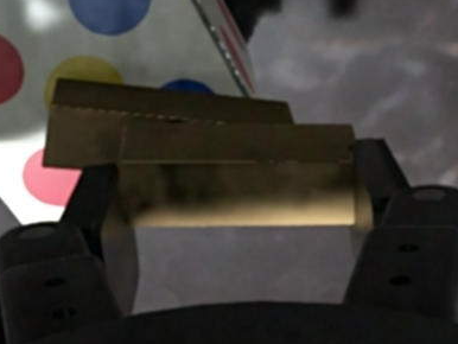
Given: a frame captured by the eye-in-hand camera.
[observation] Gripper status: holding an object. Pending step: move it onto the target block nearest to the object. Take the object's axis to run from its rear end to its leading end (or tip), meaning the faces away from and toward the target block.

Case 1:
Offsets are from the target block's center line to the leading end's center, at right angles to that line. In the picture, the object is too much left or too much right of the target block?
Too much right
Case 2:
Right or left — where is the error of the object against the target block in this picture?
Right
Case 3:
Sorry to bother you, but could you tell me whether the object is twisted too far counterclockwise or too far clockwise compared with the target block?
Counterclockwise
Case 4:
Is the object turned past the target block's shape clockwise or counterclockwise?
counterclockwise
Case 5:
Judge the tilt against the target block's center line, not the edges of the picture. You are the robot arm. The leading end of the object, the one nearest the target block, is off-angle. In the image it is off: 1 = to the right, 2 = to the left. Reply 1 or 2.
1
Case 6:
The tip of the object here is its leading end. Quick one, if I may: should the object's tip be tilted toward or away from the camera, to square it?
Away
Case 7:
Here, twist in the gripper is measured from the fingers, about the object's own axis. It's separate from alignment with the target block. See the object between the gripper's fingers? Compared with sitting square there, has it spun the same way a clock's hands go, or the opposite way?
It has spun the same way as a clock's hands, by 6°.
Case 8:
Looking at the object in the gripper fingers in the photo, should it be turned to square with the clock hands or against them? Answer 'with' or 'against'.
against
